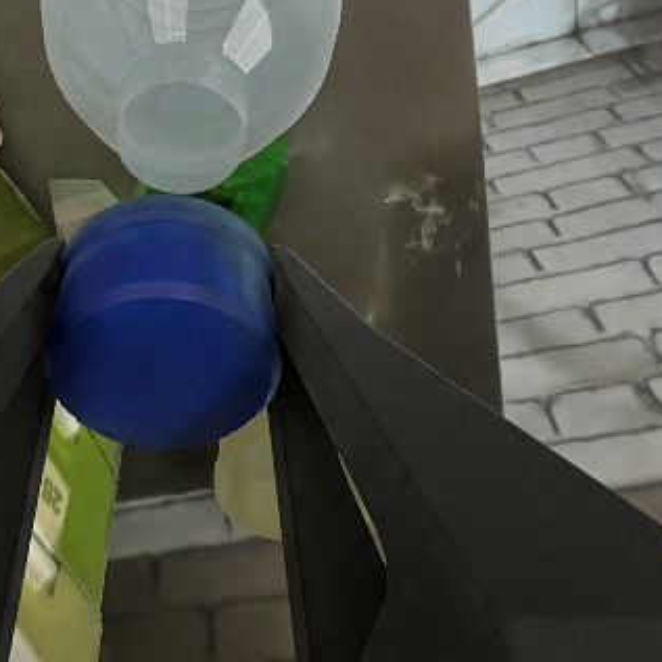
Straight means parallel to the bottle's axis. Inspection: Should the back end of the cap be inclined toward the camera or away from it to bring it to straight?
The back end should be inclined 2° away from the camera.
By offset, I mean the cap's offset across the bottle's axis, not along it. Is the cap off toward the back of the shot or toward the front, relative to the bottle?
Toward the back
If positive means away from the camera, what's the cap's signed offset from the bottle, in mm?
+8 mm
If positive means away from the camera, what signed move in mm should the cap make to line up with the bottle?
-8 mm
